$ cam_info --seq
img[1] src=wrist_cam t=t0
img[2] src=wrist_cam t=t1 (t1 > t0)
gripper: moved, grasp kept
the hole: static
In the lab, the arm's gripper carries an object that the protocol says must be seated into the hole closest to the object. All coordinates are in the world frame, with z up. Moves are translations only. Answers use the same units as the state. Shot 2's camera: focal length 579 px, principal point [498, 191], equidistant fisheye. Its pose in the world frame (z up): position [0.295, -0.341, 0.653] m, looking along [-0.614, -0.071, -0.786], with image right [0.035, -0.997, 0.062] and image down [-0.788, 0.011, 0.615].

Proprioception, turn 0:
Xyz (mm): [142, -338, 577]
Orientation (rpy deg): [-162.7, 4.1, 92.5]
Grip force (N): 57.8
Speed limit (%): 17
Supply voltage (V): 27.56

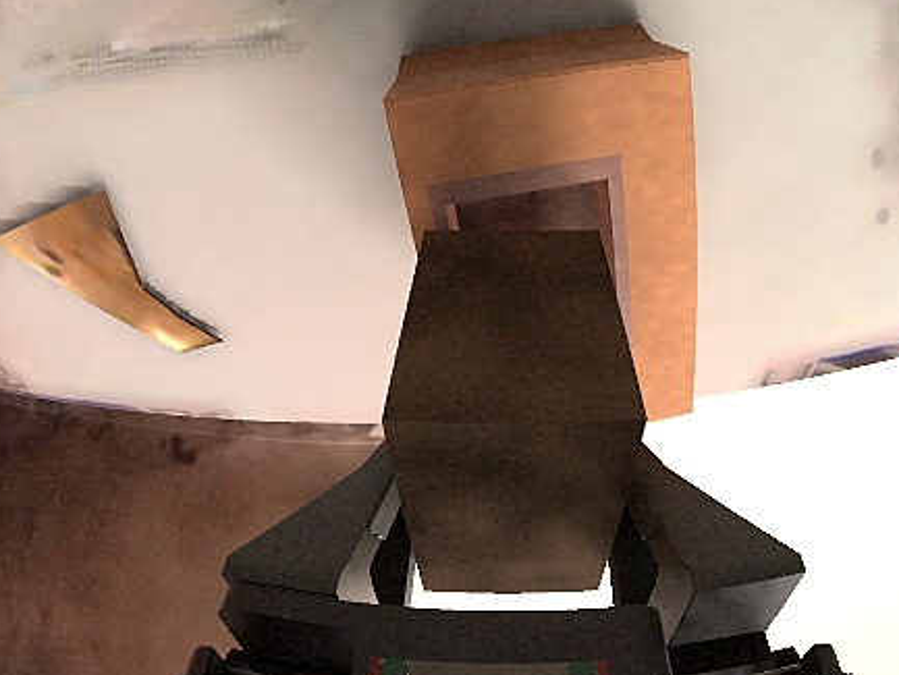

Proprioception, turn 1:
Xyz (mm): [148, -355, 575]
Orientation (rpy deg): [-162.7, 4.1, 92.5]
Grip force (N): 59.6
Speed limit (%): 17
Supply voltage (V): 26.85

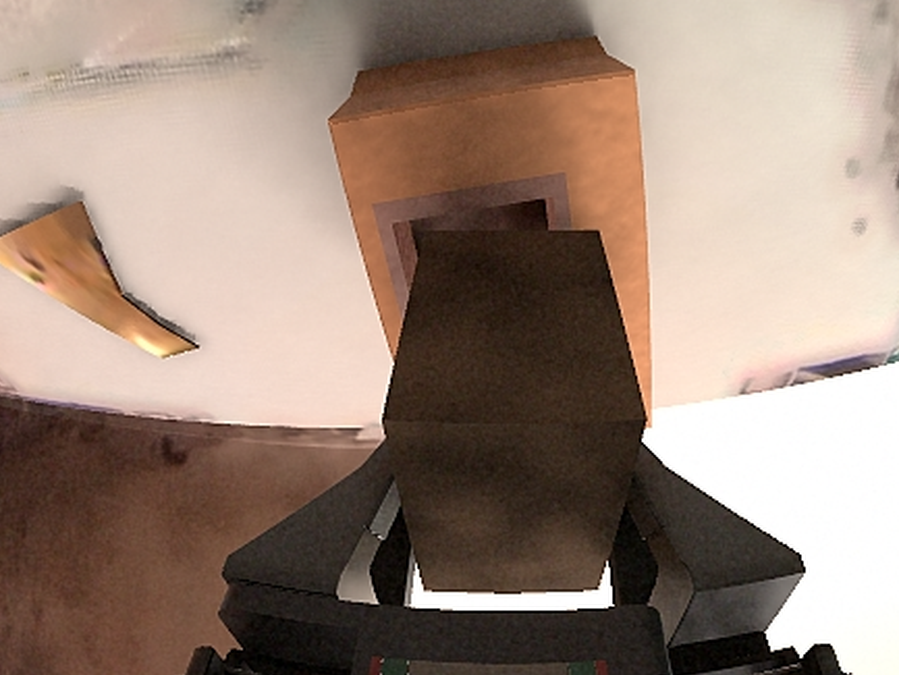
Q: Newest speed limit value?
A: 17%

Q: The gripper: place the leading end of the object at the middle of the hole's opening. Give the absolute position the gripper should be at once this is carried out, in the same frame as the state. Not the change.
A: [145, -350, 565]

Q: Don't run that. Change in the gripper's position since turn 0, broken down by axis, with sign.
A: [6, -17, -2]
